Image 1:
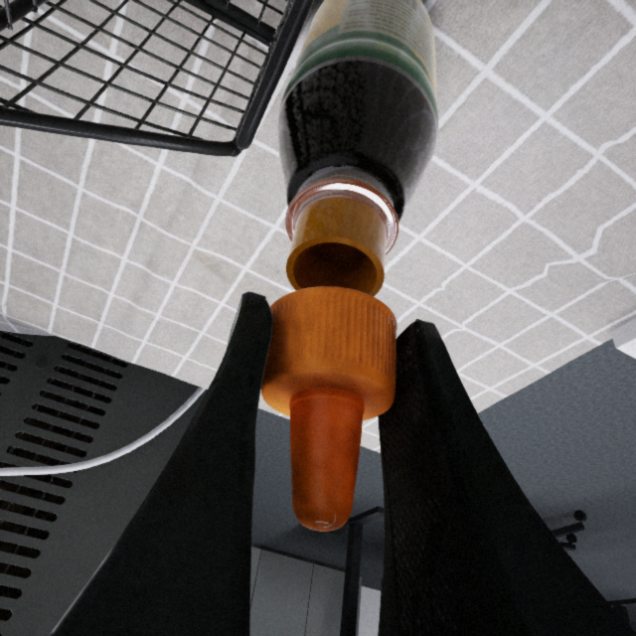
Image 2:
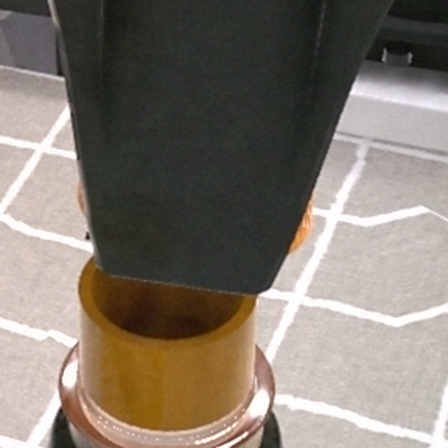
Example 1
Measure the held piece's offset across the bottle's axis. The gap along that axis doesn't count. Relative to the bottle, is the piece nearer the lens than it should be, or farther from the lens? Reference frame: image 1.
Farther
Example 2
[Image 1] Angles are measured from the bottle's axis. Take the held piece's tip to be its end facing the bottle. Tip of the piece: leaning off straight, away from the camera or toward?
Toward
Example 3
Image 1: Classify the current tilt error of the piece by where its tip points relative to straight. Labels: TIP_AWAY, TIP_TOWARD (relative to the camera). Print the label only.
TIP_TOWARD
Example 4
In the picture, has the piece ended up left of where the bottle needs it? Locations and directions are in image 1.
No
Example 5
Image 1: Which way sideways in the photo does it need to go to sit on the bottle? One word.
left
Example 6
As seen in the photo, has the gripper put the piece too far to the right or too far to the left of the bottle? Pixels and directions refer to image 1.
It has put it too far to the right.
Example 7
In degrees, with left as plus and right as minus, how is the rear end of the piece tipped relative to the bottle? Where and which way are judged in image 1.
-4.4°
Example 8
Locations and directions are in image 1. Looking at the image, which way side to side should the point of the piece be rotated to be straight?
Right
